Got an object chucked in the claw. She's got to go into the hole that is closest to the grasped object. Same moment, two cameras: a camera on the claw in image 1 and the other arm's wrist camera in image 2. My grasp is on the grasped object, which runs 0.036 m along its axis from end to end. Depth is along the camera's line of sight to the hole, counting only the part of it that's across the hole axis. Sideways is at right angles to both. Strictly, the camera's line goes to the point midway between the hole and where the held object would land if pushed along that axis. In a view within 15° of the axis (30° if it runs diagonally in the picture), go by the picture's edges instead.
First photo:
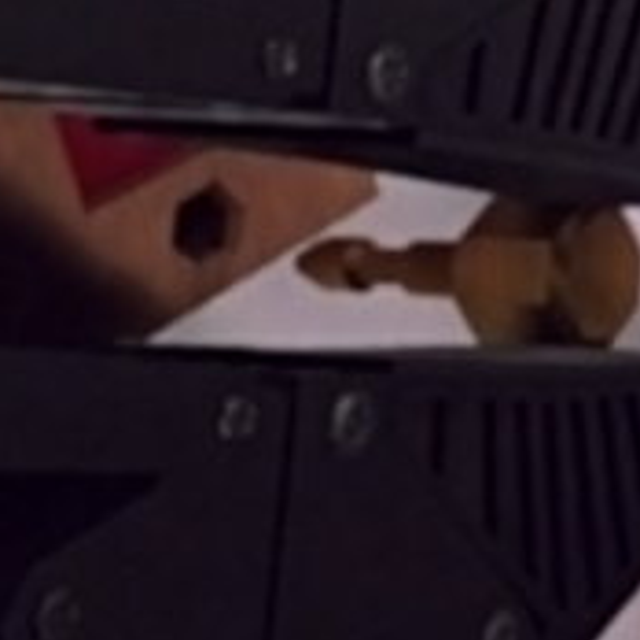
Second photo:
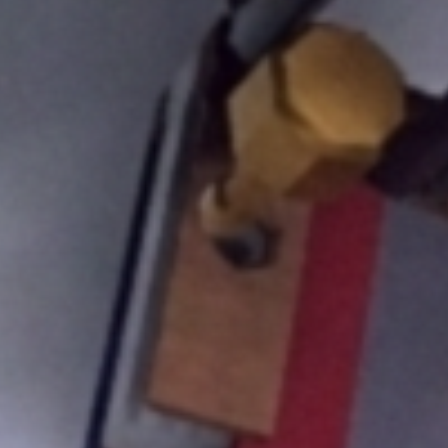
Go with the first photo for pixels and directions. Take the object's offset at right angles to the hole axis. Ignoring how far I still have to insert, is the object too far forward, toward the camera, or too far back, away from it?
It's too far back.
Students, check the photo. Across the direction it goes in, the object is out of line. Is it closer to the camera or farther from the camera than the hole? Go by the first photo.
Farther
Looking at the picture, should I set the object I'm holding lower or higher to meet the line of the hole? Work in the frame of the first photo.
higher
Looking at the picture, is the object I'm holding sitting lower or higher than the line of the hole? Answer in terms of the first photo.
lower
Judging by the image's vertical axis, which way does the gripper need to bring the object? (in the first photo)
Up
